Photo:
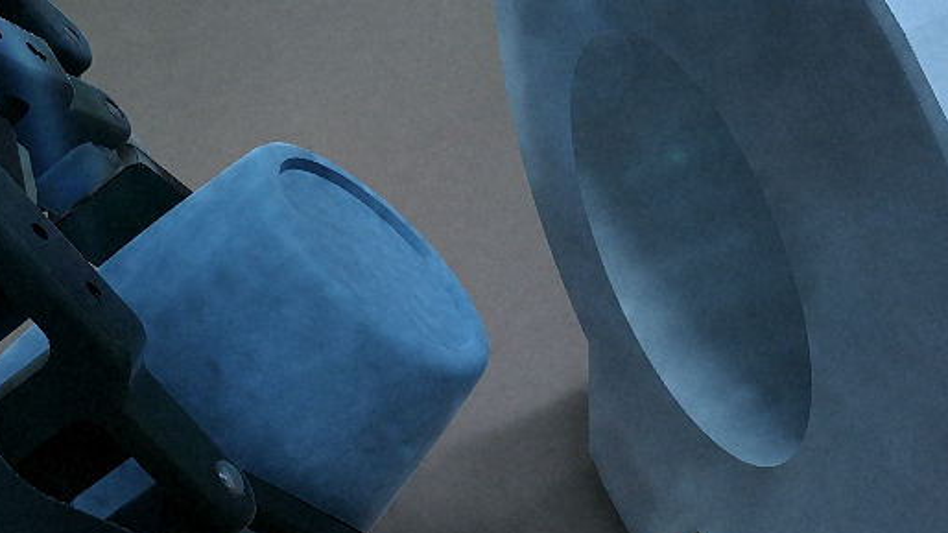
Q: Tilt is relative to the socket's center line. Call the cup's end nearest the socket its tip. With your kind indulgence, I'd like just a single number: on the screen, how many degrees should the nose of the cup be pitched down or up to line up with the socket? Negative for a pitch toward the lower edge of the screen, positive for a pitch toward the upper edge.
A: -22°

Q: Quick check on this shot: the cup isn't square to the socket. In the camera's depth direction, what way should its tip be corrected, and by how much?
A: Away from the camera, 26°

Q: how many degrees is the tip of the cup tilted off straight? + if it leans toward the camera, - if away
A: +26°

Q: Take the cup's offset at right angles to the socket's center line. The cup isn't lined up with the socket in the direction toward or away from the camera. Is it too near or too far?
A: Too far

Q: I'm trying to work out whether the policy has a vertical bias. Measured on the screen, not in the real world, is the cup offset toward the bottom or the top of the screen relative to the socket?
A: Top
